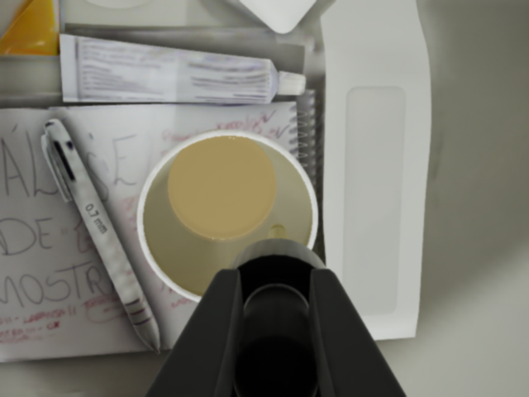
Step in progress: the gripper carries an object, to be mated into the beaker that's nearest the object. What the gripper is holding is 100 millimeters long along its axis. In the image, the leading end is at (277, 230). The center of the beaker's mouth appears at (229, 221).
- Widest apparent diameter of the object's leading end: 16 px
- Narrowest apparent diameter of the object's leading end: 15 px
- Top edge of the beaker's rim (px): (228, 135)
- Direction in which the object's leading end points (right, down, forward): [0.03, -0.14, 0.99]
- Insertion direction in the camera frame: [-0.12, -0.17, 0.98]
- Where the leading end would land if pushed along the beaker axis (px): (274, 224)
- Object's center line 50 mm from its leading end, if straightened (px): (309, 280)
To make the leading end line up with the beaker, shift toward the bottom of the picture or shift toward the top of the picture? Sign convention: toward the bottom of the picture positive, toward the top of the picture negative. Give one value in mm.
-1.7
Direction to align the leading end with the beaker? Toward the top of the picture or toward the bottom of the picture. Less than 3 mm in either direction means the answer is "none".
none
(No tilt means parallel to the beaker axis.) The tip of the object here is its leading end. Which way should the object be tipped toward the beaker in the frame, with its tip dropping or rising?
rising
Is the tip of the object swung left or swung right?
It's swung right.
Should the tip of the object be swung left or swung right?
It should be swung left.
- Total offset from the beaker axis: 16.6 mm
